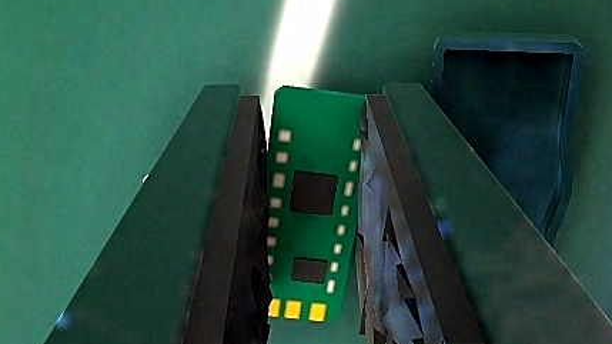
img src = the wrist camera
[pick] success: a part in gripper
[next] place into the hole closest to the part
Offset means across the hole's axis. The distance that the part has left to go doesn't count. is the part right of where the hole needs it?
no
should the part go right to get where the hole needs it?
yes
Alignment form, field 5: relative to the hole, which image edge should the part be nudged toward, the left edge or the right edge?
Right edge
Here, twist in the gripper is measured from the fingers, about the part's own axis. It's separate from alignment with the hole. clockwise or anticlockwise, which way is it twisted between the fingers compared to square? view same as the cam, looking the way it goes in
clockwise
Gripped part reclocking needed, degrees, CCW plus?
+8°
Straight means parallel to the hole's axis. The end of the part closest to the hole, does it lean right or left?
It leans left.
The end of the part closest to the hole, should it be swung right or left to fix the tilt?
It should be swung right.
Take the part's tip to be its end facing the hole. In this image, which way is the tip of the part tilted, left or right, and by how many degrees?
Left, 12 degrees
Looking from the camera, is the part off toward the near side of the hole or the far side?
Far side
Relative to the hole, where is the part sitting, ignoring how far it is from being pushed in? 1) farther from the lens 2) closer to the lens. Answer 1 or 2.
1
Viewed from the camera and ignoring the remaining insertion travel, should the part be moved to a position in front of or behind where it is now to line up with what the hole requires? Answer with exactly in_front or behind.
in_front
